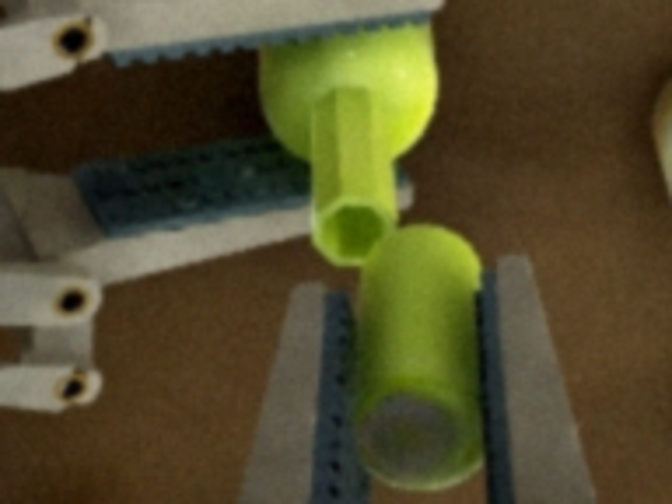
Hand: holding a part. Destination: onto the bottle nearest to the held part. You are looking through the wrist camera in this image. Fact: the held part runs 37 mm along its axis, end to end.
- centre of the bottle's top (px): [354, 232]
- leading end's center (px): [421, 274]
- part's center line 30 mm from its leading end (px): [421, 404]
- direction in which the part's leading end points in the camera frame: [0.02, -0.54, 0.84]
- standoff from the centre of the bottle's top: 14.2 mm
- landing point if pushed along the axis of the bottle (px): [415, 218]

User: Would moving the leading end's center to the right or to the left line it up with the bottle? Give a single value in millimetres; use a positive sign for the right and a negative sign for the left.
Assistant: -9.0

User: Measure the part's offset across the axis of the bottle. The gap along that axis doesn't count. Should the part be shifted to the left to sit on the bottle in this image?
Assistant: Yes

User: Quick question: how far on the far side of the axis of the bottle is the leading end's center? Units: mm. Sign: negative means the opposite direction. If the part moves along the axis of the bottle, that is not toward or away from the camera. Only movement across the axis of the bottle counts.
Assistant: -1.5

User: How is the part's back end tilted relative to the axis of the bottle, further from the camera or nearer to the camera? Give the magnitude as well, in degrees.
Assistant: nearer, 3°

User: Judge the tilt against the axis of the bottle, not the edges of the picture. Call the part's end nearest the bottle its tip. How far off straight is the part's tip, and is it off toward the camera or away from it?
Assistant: 3°, away from the camera

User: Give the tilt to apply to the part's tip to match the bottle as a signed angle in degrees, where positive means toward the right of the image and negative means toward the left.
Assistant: -3°

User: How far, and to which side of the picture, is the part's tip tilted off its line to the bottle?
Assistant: 3° to the right
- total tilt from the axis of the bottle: 5°
